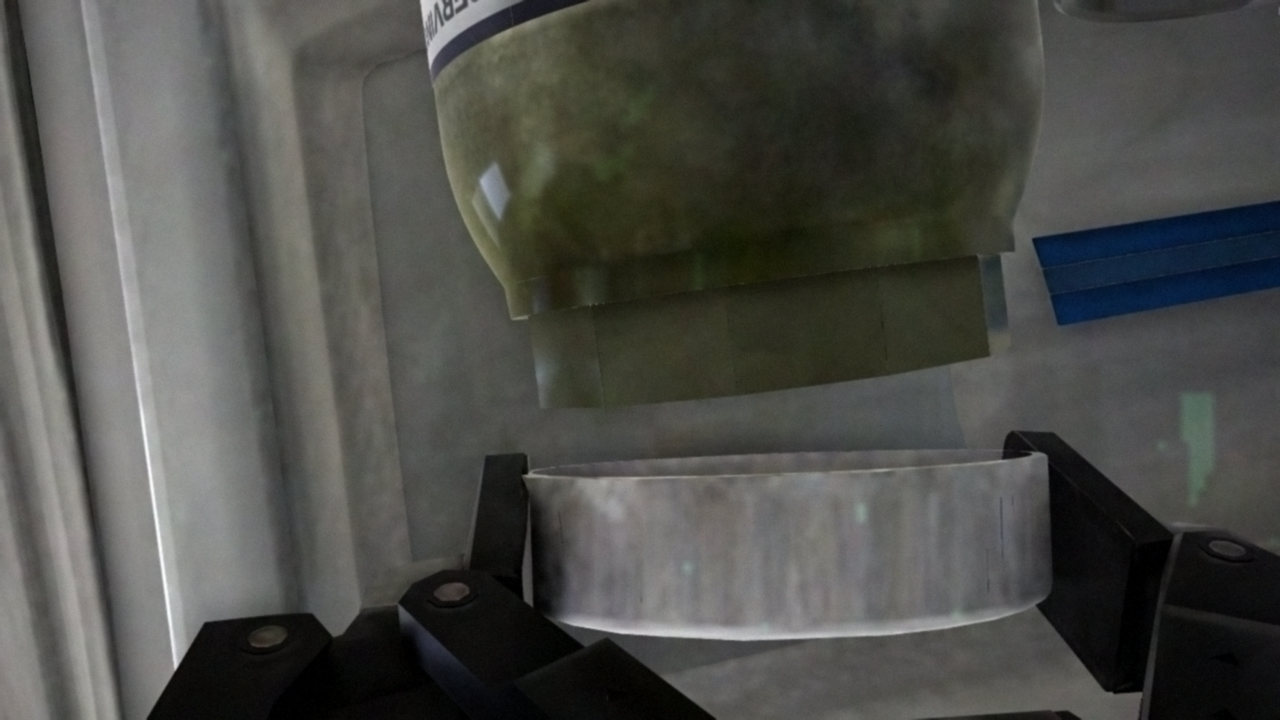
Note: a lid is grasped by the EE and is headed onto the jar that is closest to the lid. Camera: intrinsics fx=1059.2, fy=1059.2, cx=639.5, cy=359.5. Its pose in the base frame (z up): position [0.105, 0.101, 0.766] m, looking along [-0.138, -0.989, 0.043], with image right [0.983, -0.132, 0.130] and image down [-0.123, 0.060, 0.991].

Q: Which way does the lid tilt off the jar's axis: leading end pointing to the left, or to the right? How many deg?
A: right, 4 degrees

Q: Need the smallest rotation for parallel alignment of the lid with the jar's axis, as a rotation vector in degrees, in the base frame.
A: [7, 4, 0]

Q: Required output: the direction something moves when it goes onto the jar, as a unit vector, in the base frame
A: [0.00, 0.00, -1.00]

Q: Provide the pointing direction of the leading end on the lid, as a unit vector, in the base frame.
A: [0.07, -0.12, -0.99]

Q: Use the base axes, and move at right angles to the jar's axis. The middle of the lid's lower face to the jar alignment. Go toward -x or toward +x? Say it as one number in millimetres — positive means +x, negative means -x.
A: 0

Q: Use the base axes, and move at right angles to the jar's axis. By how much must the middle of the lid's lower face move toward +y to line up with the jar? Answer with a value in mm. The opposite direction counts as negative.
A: -1

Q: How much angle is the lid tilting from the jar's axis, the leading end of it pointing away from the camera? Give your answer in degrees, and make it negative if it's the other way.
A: 7

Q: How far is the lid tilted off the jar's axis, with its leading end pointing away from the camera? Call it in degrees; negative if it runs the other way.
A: 7

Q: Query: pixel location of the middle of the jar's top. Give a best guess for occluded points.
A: (767, 375)

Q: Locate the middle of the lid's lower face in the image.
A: (774, 460)

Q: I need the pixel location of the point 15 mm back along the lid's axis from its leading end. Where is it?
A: (779, 563)

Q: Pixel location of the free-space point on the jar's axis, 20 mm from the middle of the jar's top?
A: (783, 509)

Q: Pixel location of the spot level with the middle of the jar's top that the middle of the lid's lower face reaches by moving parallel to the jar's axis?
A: (764, 376)

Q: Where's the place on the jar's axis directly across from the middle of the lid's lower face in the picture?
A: (777, 459)
